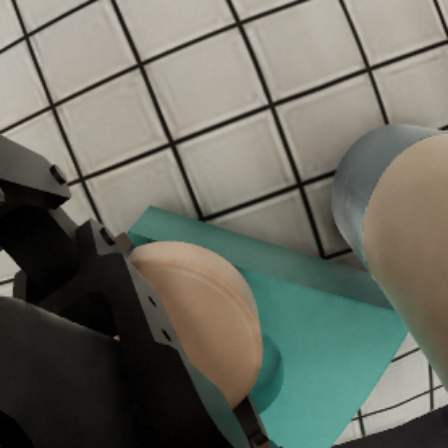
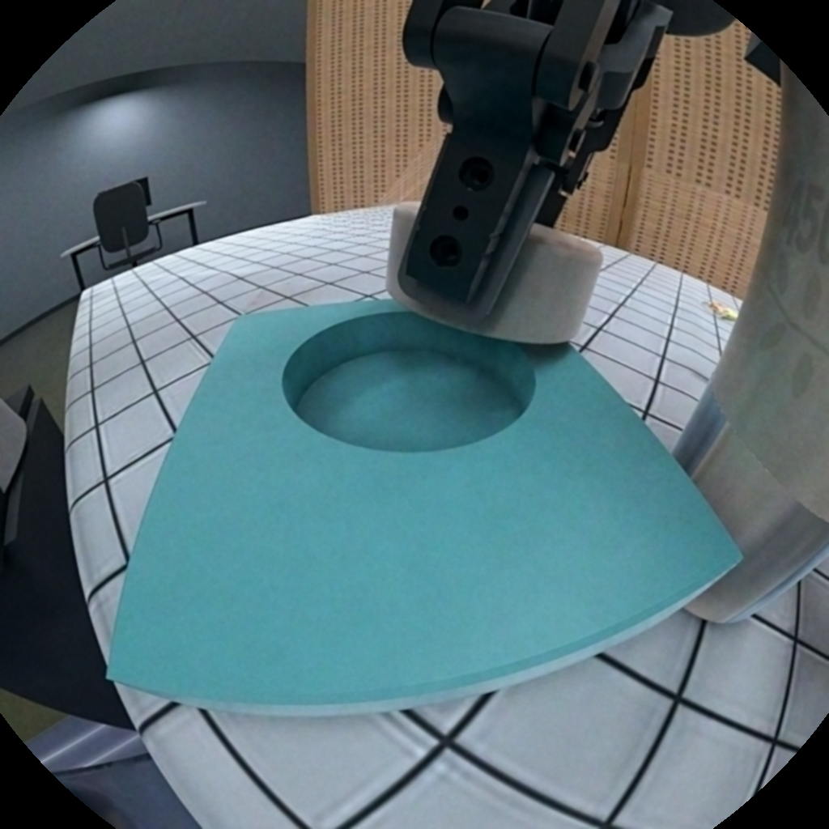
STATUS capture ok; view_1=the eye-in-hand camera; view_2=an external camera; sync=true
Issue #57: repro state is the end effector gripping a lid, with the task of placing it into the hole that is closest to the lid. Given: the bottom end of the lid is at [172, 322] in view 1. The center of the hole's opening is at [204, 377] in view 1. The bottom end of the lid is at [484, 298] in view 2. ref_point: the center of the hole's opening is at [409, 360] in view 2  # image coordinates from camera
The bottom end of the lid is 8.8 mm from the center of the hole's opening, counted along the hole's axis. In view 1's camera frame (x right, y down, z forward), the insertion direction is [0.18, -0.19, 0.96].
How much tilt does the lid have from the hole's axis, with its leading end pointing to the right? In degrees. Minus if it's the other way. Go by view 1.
-0.4
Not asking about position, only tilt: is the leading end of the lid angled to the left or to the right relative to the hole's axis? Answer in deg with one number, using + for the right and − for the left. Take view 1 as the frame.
-0.4
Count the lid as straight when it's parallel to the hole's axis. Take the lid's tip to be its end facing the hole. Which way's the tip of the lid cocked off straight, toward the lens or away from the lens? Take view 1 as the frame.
Away
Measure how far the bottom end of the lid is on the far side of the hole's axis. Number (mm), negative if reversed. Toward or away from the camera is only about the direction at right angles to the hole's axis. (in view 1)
-30.4
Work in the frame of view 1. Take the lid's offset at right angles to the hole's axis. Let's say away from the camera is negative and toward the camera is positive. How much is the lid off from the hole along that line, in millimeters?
+30.4 mm
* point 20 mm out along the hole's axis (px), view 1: [199, 408]
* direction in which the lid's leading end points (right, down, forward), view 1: [0.15, -0.08, 0.99]
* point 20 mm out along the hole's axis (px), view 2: [409, 289]
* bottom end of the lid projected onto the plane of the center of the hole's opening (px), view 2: [481, 322]
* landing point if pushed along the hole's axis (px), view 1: [175, 311]
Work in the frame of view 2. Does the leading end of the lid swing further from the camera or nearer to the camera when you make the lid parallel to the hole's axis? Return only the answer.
further
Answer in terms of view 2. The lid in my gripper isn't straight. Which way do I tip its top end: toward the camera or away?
Toward the camera.
